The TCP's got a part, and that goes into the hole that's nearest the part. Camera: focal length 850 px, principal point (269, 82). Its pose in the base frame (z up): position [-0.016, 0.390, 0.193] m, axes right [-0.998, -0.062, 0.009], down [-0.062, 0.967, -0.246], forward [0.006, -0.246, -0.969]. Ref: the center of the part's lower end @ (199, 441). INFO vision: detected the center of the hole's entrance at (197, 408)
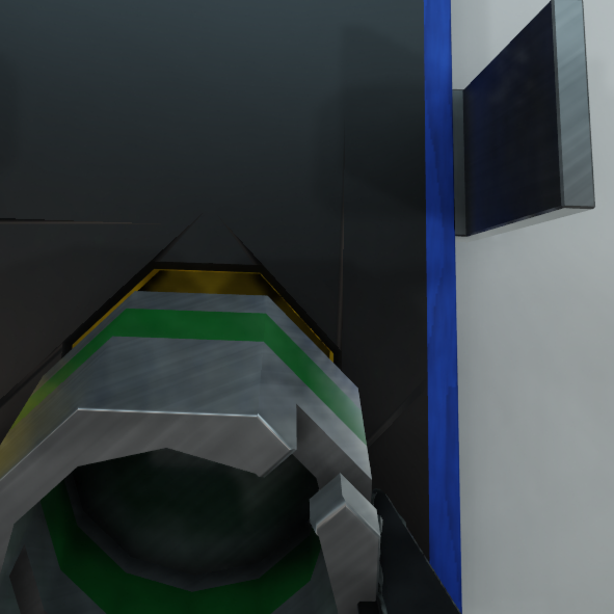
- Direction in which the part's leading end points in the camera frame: [0.03, -0.13, 0.99]
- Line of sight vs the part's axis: 31°
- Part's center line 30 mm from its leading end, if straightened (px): (177, 491)
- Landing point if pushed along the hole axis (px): (209, 416)

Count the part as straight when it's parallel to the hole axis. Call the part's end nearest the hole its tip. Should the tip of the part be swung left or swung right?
It should be swung left.

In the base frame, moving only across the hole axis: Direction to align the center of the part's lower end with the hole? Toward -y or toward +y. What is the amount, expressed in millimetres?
-y, 1.1 mm

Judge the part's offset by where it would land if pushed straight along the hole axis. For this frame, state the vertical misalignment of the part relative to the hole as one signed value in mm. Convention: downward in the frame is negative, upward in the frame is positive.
-1.3 mm

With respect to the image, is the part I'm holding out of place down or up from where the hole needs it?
down

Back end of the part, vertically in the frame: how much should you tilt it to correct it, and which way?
22°, up

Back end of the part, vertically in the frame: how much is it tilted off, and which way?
22°, down

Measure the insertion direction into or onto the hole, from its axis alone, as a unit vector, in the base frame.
[0.00, 0.00, -1.00]

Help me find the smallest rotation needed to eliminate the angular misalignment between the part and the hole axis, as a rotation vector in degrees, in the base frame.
[22, -1, 0]

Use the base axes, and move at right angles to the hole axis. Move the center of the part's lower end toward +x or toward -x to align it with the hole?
+x
